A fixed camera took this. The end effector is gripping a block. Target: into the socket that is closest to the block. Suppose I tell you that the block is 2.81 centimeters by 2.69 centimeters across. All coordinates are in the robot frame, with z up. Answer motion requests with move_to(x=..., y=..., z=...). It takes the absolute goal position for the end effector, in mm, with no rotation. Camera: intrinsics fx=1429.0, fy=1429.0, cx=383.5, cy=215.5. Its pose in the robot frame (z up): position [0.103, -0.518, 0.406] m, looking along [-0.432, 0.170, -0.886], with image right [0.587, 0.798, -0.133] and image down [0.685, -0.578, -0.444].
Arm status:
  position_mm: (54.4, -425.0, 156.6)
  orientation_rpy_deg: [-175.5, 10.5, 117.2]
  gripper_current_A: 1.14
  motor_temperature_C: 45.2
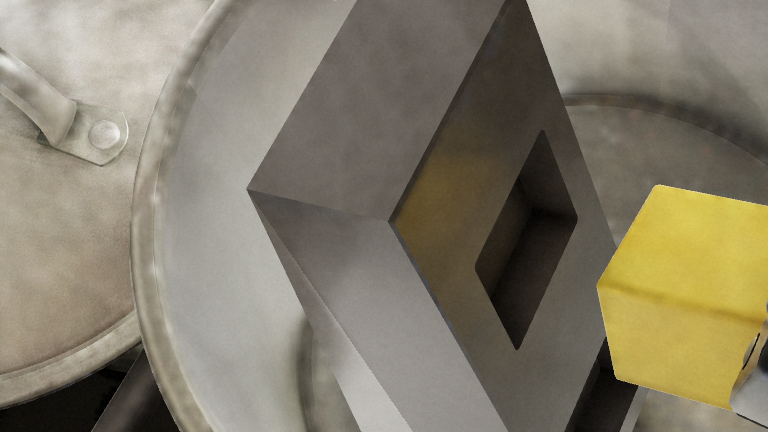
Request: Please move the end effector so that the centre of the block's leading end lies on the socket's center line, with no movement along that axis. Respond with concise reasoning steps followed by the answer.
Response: Now at (54.4, -425.0, 156.6)
Move by (-1.5, -1.1, 7.3)
x: 54.4 - 1.5 = 52.9
y: -425.0 - 1.1 = -426.1
z: 156.6 + 7.3 = 163.9
Answer: move_to(x=52.9, y=-426.1, z=163.9)
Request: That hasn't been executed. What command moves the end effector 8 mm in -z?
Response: move_to(x=54.4, y=-425.0, z=148.6)
